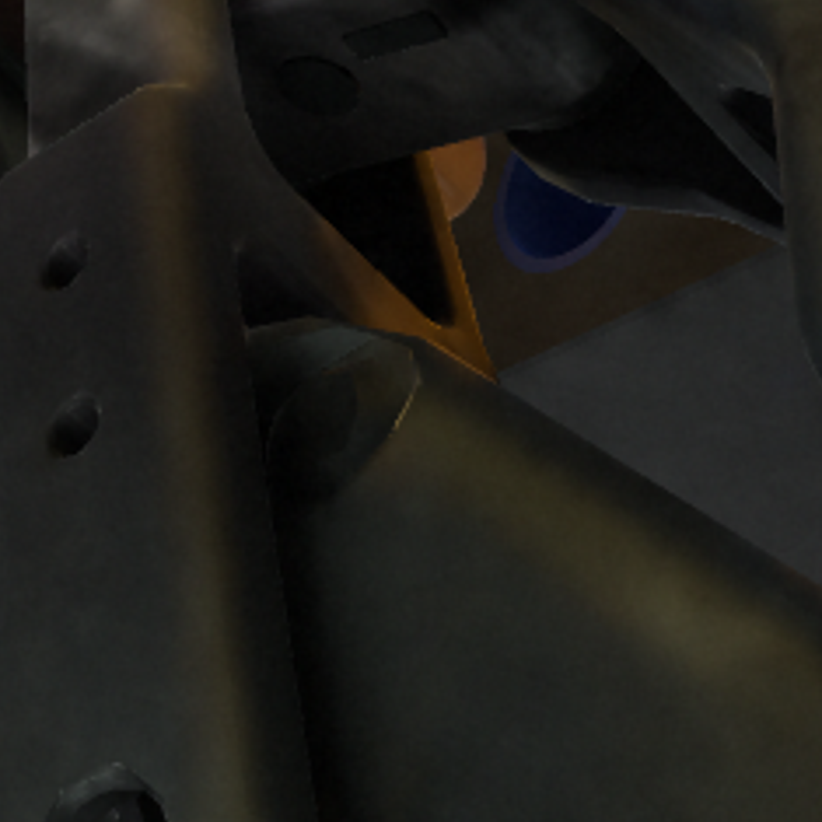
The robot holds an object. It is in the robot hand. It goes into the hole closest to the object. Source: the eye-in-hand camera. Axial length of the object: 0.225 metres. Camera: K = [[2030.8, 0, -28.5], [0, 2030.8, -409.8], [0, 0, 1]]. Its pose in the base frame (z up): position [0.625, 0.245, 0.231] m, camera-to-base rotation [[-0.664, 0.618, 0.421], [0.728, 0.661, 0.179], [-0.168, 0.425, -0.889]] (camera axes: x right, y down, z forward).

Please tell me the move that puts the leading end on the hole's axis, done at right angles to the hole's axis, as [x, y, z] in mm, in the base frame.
[-1.4, 0.0, -13.5]

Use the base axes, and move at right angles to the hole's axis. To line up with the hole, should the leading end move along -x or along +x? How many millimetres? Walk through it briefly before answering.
Move toward the bottom of the picture ≈ -7.5 mm, along [0.89, 0.00, 0.46]
Move to the far side ≈ 11.3 mm, along [0.46, 0.00, -0.89]
x: -7.5 × 0.89 + 11.3 × 0.46 = -1.5 mm
So: 1.5 mm -x

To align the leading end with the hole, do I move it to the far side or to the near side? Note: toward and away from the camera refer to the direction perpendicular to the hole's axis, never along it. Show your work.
Leading end at [458, 184], hole at [569, 173]
Gap along the axis ≈ 14.6 mm
Pushed straight in, it lands at [570, 283]
Its miss has a component of 72.7 px to the near side
Scale that way ≈ 6.44 px/mm
Offset = 72.7 / 6.44 = 11.3 mm
So: Far side

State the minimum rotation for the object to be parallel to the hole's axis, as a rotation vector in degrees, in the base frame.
[7, 0, 8]

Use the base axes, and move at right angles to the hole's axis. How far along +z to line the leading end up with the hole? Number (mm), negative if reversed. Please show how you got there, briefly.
Move toward the bottom of the picture ≈ -7.5 mm, along [0.89, 0.00, 0.46]
Move to the far side ≈ 11.3 mm, along [0.46, 0.00, -0.89]
z: -7.5 × 0.46 + 11.3 × -0.89 = -13.5 mm
So: -13.5

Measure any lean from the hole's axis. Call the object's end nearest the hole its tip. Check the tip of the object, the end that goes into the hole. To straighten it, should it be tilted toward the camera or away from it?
Toward the camera

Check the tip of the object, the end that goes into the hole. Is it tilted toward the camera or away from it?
Away from it
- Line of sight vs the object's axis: 50°
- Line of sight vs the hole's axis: 58°
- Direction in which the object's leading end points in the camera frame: [0.65, 0.68, 0.34]
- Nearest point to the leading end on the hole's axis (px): [463, 79]
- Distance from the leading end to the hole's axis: 13.5 mm
